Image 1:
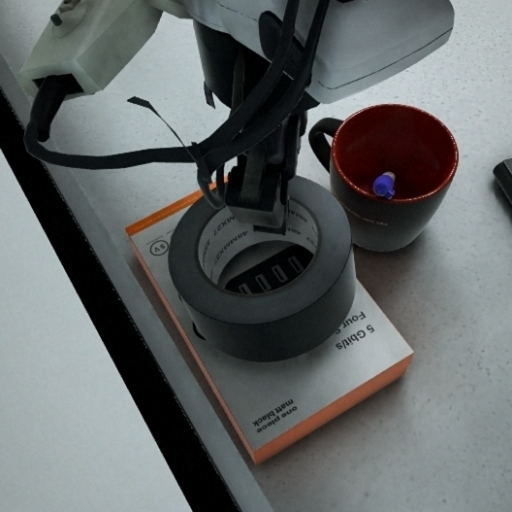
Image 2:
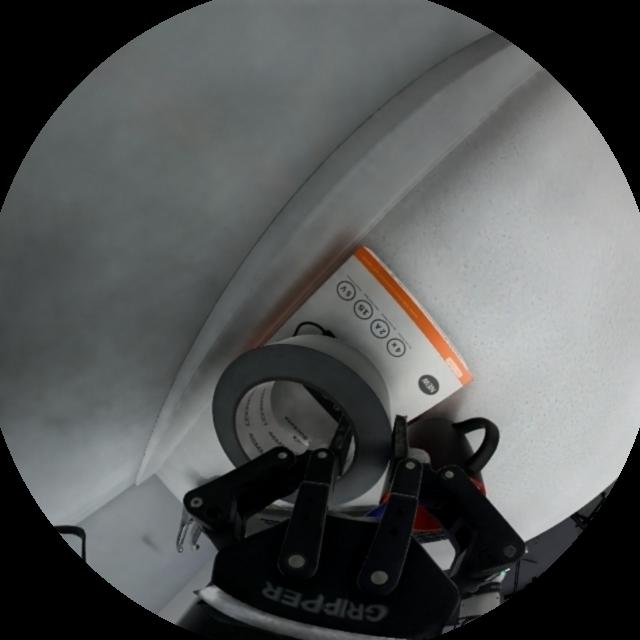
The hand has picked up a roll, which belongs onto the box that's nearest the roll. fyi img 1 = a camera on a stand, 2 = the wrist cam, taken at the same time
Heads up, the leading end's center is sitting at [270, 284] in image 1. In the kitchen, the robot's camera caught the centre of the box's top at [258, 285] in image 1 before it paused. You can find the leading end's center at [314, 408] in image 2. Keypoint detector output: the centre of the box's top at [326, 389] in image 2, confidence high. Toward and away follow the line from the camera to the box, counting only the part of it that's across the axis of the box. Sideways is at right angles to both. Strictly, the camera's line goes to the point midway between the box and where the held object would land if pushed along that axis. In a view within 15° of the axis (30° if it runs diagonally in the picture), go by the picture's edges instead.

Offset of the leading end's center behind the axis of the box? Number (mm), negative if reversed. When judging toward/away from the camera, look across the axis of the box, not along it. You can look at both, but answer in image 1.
-7.2
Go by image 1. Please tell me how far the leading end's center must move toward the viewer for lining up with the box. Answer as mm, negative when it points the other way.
-7.2
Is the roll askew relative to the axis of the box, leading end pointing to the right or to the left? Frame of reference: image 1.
Right
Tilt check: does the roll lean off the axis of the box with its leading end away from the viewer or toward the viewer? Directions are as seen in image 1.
Toward
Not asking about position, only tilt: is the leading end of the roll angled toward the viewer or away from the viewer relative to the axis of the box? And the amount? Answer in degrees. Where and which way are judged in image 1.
7° toward
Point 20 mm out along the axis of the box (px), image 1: [257, 272]
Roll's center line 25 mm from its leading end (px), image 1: [263, 264]
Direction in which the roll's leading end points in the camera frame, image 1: [0.23, 0.60, 0.77]
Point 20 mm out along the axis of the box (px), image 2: [317, 402]
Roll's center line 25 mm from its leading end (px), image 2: [303, 422]
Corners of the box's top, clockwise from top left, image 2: [362, 243], [473, 379], [303, 470], [224, 386]
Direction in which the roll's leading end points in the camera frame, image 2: [0.26, -0.05, 0.96]
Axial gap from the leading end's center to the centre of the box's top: 14.7 mm
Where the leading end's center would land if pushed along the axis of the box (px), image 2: [320, 398]
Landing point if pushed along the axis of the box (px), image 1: [270, 294]
